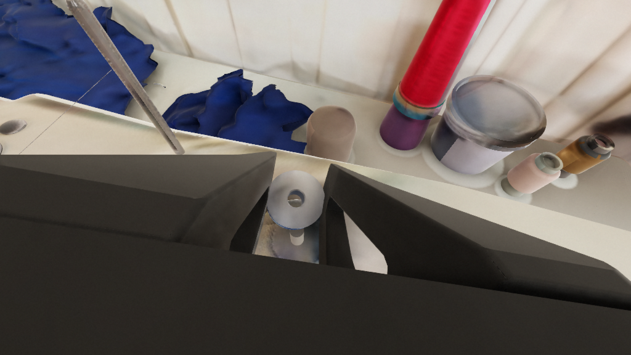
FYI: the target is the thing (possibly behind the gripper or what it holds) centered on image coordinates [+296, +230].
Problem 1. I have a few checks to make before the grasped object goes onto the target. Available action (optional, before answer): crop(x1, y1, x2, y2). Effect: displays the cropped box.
crop(240, 160, 340, 260)
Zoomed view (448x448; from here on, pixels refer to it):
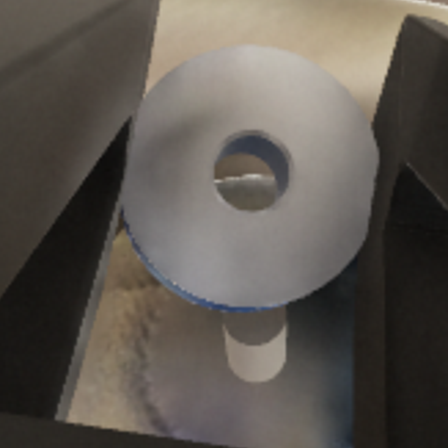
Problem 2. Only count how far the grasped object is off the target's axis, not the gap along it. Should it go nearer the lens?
Yes
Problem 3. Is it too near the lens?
No
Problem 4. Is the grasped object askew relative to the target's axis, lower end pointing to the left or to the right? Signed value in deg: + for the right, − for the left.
-6
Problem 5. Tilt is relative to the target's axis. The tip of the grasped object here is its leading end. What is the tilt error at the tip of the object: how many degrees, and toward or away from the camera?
16° away from the camera
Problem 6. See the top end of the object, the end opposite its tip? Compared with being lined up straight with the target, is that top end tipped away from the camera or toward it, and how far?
Toward the camera, 16 degrees.
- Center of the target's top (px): [254, 314]
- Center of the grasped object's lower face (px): [241, 188]
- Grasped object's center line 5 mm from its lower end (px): [247, 179]
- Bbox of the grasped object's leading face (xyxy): [118, 69, 360, 312]
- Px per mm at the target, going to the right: 11.5
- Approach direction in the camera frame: [-0.04, 0.48, 0.87]
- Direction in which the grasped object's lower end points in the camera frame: [-0.17, 0.23, 0.96]
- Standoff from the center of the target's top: 5.7 mm
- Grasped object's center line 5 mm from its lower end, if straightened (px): [240, 163]
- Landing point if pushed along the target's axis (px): [243, 213]
